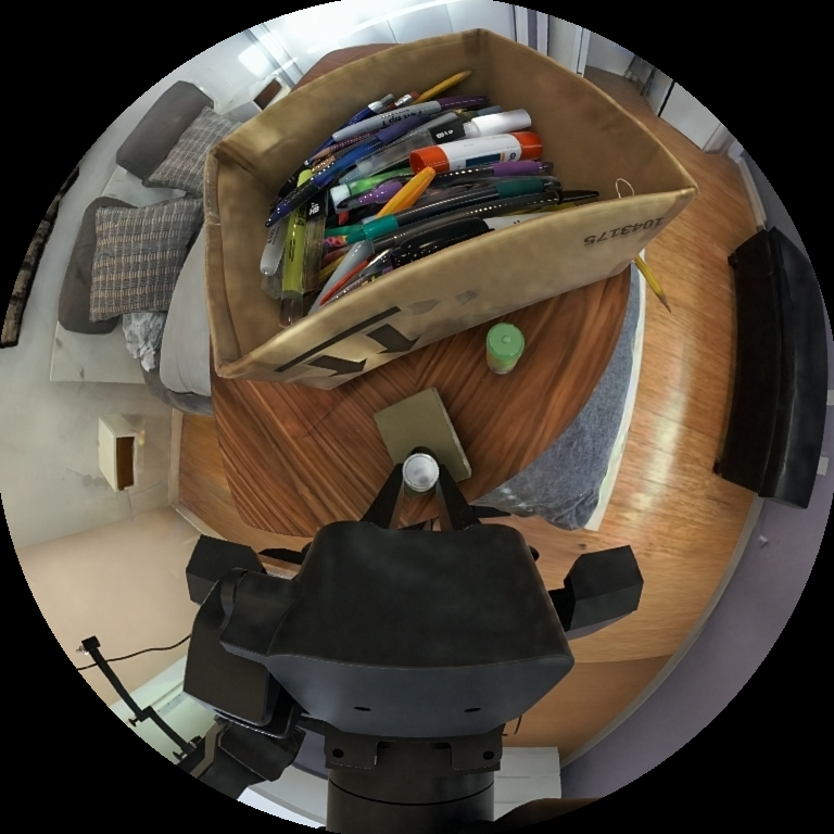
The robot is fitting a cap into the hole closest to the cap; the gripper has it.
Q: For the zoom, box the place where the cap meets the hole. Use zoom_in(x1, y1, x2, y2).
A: zoom_in(380, 420, 490, 530)
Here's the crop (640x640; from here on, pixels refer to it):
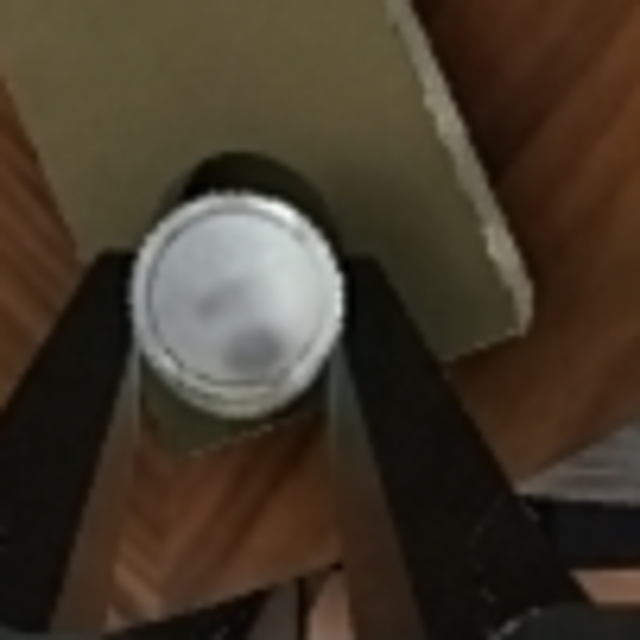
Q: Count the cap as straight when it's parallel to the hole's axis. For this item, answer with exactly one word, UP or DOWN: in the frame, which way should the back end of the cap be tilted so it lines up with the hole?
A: DOWN
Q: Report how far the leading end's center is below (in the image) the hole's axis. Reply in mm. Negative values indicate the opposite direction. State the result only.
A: 6.6
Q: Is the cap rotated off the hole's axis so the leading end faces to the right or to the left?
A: left
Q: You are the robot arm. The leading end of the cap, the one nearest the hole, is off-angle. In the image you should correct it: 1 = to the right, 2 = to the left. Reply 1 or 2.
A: 1
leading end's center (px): [236, 325]
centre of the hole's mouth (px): [242, 251]
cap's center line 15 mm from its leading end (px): [238, 308]
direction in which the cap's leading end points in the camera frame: [0.00, 0.30, 0.95]
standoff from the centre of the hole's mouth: 5.6 mm
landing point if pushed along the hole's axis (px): [247, 313]
